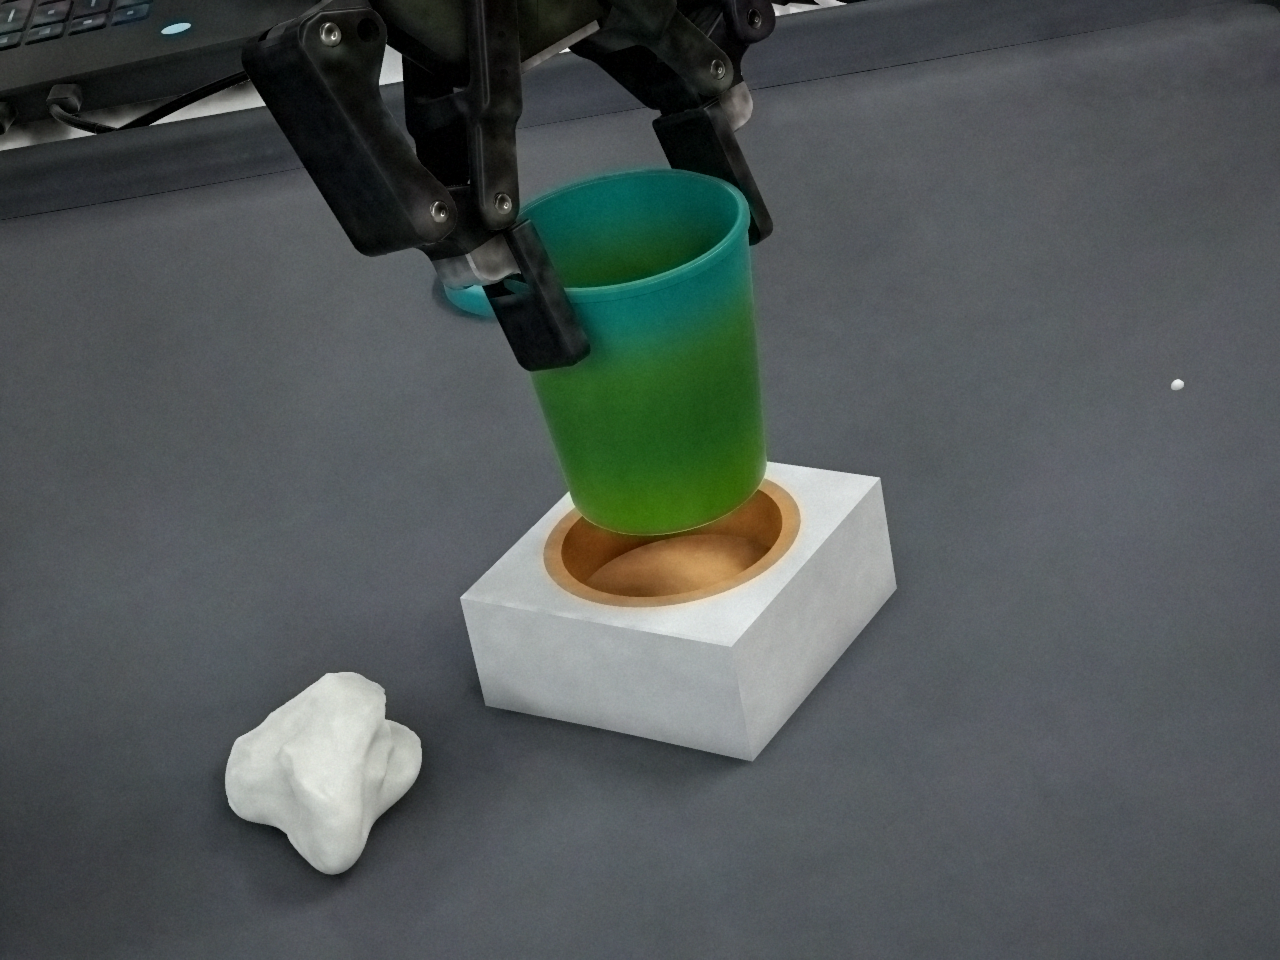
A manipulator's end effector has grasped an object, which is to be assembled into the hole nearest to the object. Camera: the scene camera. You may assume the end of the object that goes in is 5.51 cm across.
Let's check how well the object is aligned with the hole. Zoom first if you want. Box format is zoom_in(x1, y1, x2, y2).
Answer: zoom_in(320, 130, 990, 800)
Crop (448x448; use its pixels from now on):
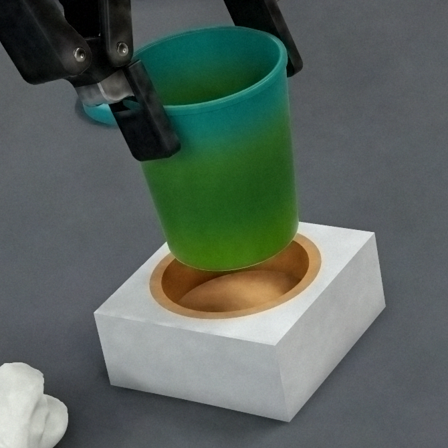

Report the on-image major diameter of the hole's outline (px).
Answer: 149

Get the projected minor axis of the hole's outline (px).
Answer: 76

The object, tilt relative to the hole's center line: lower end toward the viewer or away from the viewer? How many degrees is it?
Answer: 1° away

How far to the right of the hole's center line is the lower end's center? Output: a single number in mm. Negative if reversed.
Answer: +2.2

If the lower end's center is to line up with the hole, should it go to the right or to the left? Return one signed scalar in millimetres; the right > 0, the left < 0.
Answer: -2.2

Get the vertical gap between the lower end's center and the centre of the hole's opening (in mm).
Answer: 15.9

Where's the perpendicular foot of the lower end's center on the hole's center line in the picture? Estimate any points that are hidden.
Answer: (228, 237)

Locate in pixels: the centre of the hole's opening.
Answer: (235, 271)

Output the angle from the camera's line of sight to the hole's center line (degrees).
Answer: 59

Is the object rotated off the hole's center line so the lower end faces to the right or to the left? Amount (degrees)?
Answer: 1° right

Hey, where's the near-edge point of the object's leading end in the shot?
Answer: (240, 271)

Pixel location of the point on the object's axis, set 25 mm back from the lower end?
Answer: (223, 182)

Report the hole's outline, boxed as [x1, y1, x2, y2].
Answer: [161, 232, 309, 312]

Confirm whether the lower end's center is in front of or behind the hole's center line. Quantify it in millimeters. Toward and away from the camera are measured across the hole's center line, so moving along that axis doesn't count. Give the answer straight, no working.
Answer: 1.0 mm in front

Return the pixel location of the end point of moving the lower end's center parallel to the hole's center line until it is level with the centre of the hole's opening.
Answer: (240, 271)

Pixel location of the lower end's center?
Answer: (234, 237)

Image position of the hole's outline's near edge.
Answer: (242, 309)

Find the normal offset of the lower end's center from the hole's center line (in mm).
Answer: 2.4
